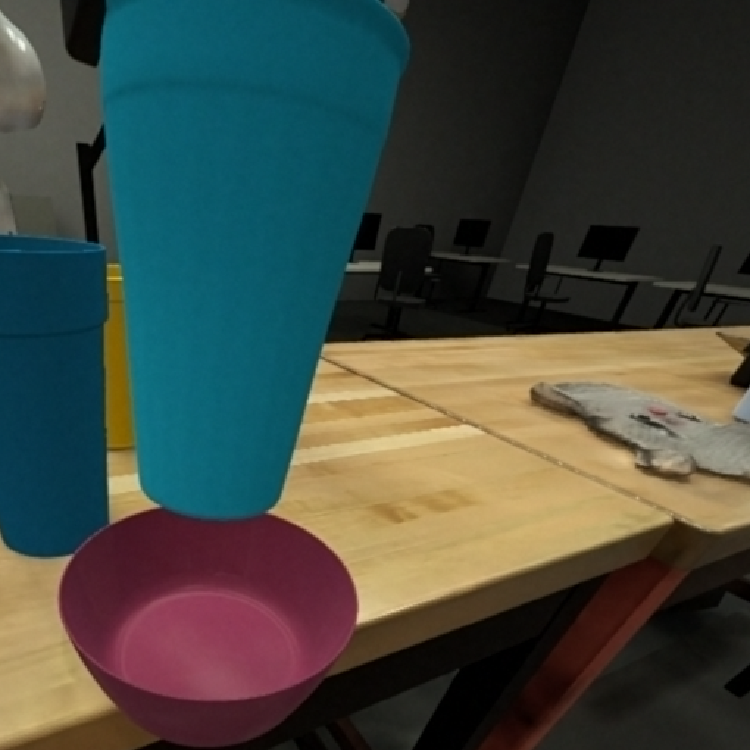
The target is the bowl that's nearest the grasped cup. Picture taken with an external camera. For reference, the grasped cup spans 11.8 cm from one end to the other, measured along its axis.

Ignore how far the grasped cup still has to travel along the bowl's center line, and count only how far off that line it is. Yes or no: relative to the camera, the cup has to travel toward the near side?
Yes
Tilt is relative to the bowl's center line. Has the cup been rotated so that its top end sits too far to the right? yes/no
yes
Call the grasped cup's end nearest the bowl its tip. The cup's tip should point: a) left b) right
b
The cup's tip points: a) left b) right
a
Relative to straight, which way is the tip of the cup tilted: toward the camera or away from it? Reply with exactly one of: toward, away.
toward
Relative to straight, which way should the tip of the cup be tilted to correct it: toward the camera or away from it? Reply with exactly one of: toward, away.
away
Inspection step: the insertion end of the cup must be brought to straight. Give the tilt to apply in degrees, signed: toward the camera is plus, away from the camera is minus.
-6°
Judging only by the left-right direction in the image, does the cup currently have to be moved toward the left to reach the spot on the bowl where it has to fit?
No
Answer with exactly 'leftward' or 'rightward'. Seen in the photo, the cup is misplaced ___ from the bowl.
leftward
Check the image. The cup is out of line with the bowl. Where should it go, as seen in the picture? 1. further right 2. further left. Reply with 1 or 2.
1
